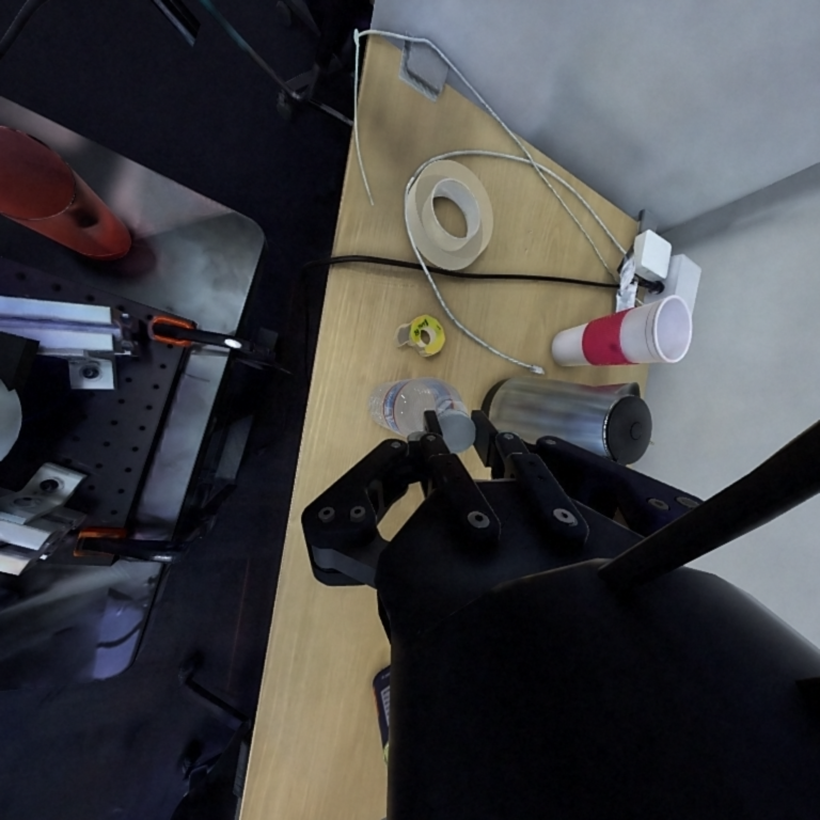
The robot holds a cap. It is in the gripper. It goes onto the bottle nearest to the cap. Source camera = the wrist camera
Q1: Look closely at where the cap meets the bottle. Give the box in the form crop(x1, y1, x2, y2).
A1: crop(380, 370, 500, 490)
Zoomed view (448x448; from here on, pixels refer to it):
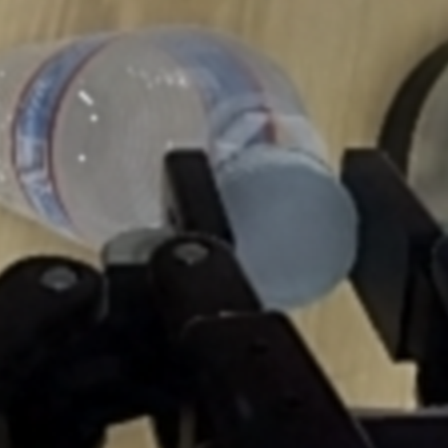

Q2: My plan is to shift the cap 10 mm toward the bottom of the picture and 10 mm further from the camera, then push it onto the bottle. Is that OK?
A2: Not yet. That move goes the wrong way. Tilt the cap's back end 11.8 deg toward the top of the picture and 17.3 deg further from the camera, pivoting on its leading end. Shift the cap 10 mm toward the top of the picture and 10 mm further from the camera. Then slide it straight on.

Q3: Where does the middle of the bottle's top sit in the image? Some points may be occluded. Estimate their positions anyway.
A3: [281, 168]

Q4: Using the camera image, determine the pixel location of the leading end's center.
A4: [268, 218]

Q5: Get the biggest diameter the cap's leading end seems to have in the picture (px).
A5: 157 px

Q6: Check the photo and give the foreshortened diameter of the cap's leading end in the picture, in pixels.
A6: 148 px

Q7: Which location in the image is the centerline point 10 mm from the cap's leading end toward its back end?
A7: [279, 234]

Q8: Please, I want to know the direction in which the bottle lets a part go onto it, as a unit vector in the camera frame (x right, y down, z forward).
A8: [-0.36, -0.07, 0.93]

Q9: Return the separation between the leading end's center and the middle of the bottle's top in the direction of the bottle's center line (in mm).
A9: 16 mm

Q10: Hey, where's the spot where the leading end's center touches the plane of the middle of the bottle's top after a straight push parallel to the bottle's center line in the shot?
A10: [228, 208]
